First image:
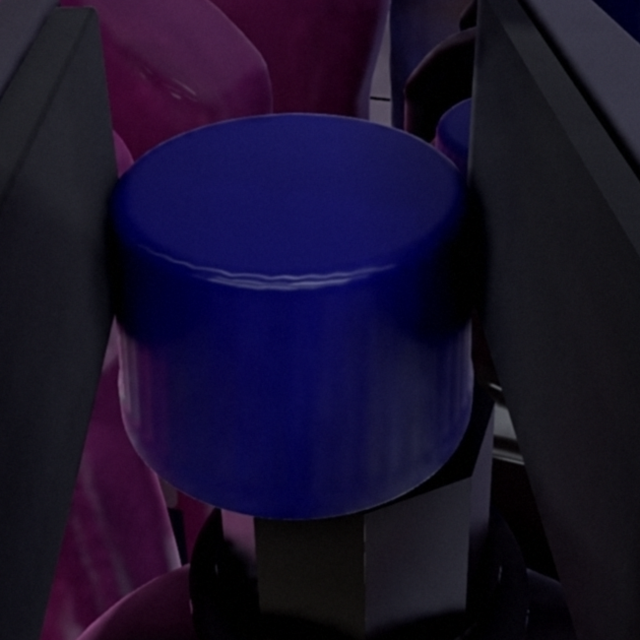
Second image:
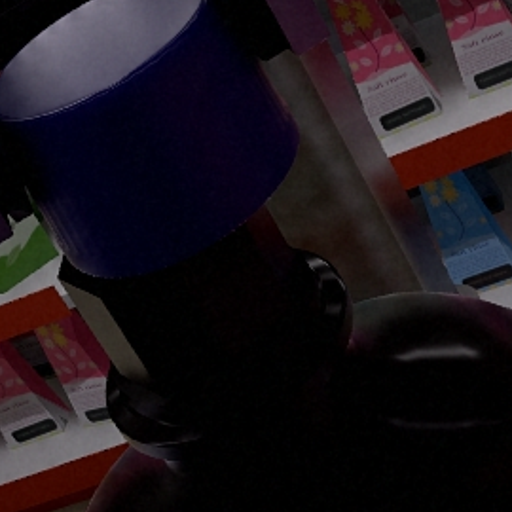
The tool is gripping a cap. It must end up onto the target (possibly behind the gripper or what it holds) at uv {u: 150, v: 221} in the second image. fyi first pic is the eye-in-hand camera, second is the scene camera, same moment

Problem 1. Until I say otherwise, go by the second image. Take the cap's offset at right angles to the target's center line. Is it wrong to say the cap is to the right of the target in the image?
No
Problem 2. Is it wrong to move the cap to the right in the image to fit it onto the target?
Yes
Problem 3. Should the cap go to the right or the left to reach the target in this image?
The left
